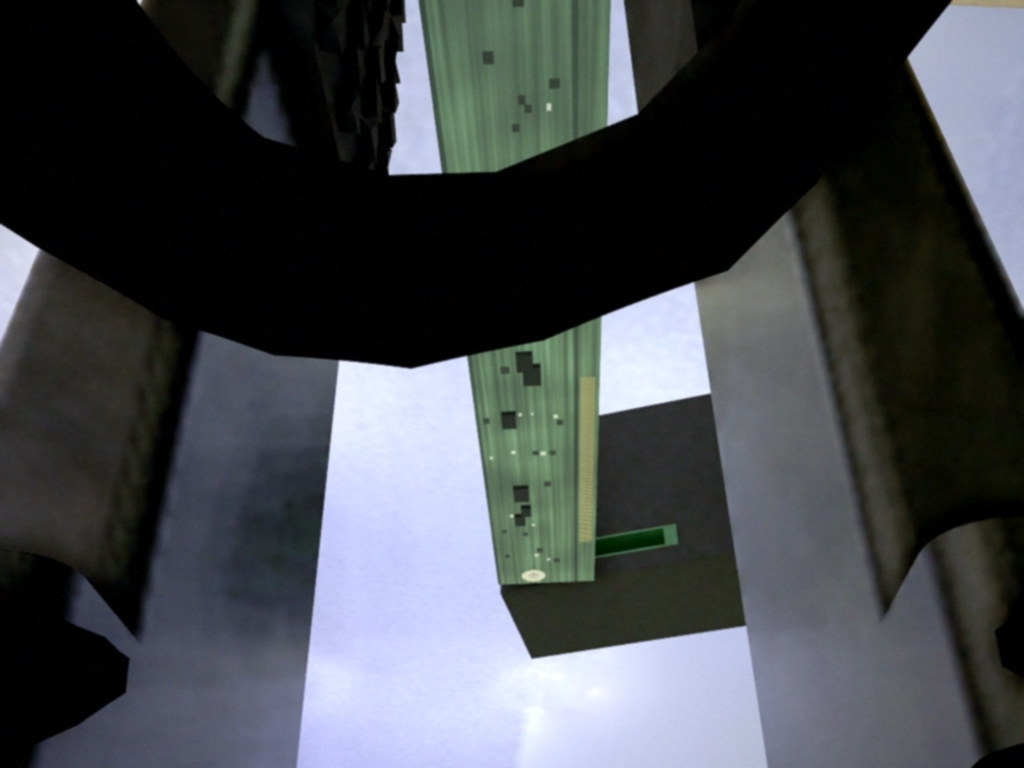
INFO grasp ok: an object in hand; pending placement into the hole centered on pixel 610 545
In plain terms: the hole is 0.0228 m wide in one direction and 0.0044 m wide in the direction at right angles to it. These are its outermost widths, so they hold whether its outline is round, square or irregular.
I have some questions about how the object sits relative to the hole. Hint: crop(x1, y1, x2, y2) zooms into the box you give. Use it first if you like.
crop(270, 230, 720, 680)
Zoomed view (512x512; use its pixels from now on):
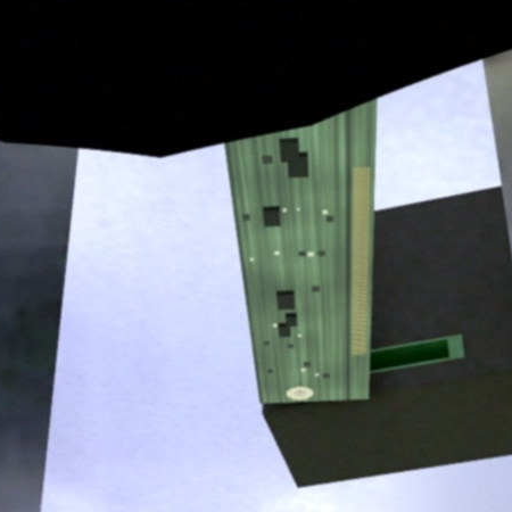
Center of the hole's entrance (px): (387, 358)
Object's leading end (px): (314, 398)
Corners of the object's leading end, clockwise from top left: (259, 398), (368, 393), (368, 399), (259, 403)
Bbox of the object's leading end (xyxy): [259, 393, 368, 403]
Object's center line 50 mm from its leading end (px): (306, 248)
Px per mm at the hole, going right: 5.4
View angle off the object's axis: 26 deg
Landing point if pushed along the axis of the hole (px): (319, 410)
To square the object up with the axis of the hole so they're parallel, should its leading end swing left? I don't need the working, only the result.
No
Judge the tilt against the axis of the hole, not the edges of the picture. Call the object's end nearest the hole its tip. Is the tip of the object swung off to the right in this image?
No.
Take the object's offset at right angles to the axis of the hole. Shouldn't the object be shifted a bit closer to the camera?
No
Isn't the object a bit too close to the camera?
Yes
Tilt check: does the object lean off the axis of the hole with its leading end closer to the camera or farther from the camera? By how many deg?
Farther, 15 deg
